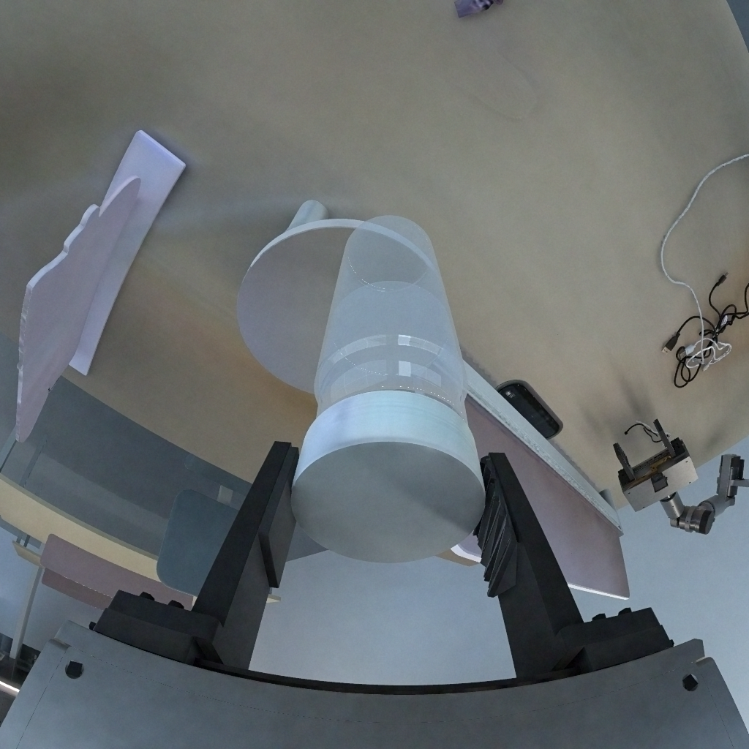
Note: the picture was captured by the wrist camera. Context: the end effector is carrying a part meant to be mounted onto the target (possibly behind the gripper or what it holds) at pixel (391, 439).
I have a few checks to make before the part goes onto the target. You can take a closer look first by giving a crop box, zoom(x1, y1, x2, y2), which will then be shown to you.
zoom(220, 270, 520, 570)
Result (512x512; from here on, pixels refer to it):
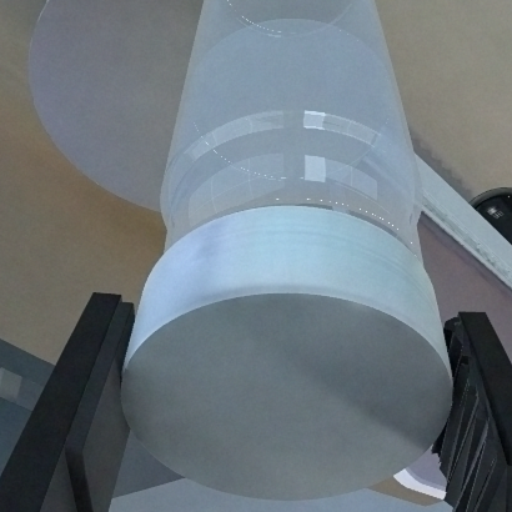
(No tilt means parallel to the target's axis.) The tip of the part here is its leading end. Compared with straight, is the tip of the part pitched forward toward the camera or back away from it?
The tip is pitched back away from the camera.
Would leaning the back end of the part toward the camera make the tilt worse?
Yes
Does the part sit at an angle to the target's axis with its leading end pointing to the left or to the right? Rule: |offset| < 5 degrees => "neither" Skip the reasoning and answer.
neither
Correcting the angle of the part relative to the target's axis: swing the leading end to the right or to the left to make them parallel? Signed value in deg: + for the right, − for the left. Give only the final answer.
-1
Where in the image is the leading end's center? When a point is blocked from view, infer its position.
(288, 328)
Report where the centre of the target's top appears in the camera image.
(292, 289)
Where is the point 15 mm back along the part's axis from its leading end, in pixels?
(288, 376)
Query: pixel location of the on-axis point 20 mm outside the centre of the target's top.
(293, 360)
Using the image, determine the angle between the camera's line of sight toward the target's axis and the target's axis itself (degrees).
54
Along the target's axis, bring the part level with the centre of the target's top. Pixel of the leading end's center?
(288, 288)
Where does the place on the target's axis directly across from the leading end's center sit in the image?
(293, 329)
